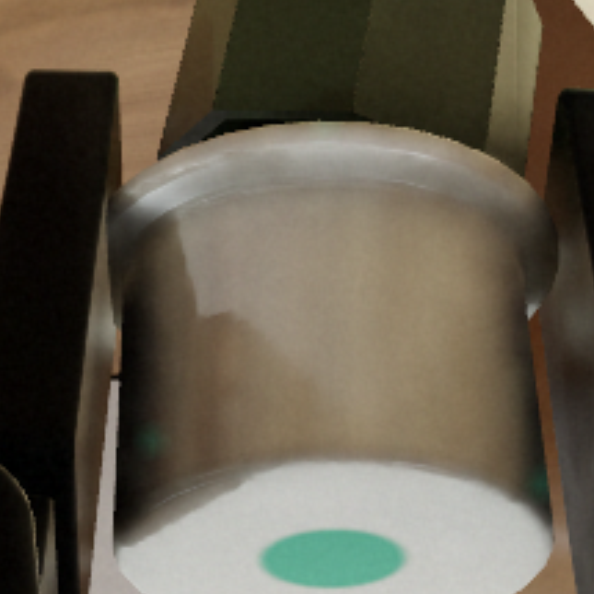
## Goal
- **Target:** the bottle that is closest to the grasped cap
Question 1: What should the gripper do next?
Swing the grasped cap's rear end 12° to the left and 8° away from the viewer, pivoting on its leading end. Move the grasped cap 4.1 mm away from the viewer. Then push it straight on.
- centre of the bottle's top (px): (334, 195)
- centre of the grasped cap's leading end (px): (320, 251)
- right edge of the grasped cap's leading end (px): (556, 258)
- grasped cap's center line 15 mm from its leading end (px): (329, 439)
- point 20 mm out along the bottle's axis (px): (288, 441)
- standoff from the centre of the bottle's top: 6.7 mm
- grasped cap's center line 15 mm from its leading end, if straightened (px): (284, 445)
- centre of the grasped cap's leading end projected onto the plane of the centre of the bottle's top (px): (335, 173)
